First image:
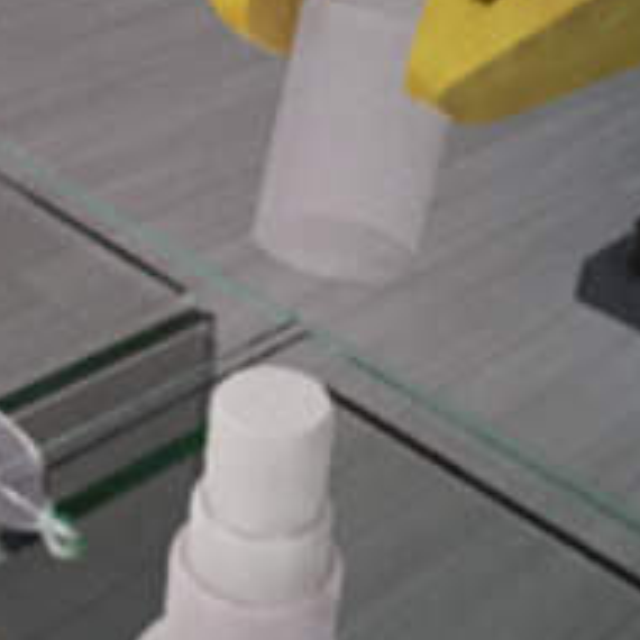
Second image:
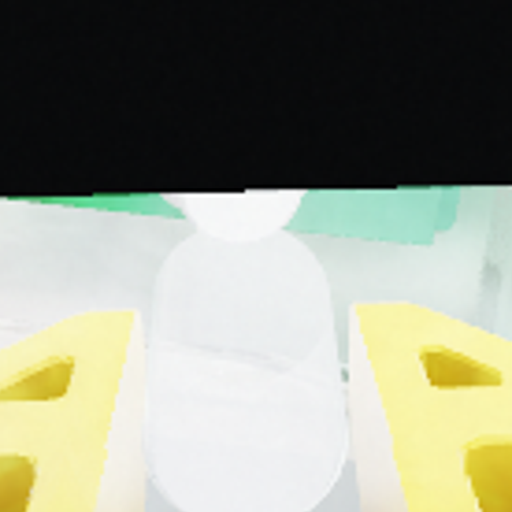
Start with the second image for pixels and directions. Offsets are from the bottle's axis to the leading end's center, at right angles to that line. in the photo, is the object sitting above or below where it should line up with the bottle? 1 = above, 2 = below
2
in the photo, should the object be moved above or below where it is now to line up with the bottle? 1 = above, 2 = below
1
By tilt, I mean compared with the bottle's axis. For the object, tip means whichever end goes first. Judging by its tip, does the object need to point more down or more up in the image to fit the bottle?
down
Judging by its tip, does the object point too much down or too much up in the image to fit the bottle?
up
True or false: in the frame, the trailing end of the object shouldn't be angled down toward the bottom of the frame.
True
